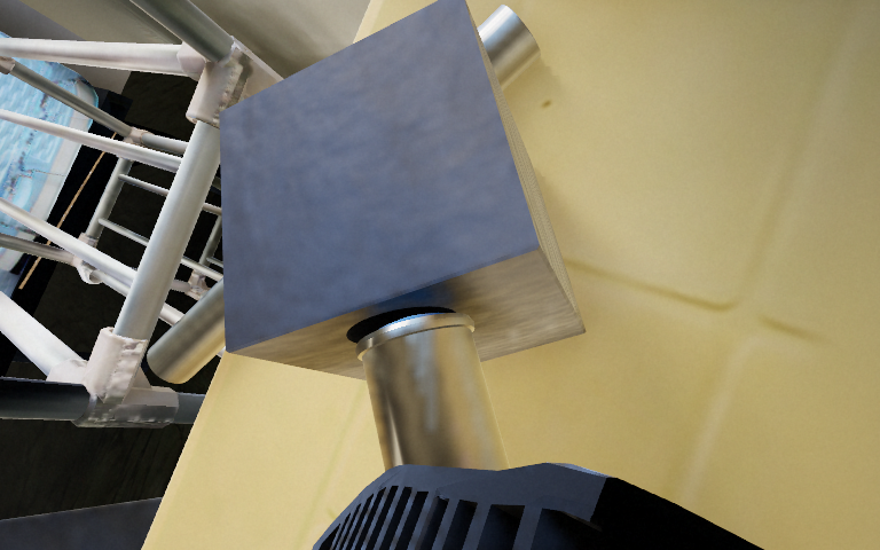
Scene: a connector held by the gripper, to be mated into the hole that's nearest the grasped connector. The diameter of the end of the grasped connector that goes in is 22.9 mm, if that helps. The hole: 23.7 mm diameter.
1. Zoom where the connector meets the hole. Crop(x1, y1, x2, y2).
crop(300, 230, 580, 510)
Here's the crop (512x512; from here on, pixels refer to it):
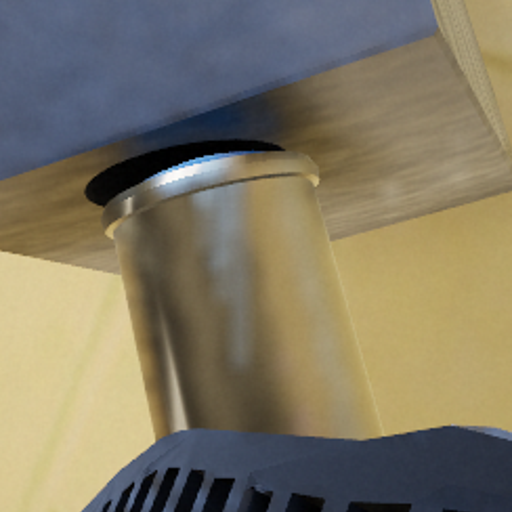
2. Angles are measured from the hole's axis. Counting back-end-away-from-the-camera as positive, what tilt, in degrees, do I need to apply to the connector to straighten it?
-4 degrees
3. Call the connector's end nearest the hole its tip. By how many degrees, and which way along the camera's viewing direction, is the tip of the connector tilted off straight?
4° toward the camera
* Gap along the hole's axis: 0.2 cm
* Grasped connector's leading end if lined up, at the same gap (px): (190, 191)
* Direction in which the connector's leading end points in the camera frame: [-0.25, -0.92, 0.31]
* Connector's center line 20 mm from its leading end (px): (250, 356)
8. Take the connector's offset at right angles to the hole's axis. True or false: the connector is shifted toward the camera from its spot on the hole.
True
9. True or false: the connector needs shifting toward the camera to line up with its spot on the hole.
False
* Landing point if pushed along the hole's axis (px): (200, 148)
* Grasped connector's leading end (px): (203, 163)
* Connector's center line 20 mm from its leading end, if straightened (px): (238, 358)
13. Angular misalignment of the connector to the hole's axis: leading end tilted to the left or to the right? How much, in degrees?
Left, 3°
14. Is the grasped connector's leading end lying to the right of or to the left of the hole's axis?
Right
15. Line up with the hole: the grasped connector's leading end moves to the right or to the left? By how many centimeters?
Left, 0.2 cm
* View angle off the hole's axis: 73°
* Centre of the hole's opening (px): (188, 177)
